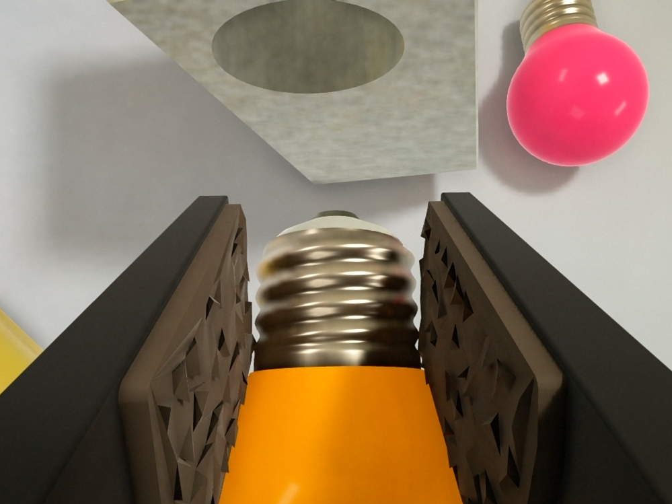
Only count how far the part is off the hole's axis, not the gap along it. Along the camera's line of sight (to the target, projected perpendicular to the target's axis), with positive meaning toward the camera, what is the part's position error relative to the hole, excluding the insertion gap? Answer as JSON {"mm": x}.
{"mm": 6}

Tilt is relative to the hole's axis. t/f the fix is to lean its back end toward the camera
false

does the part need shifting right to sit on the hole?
no
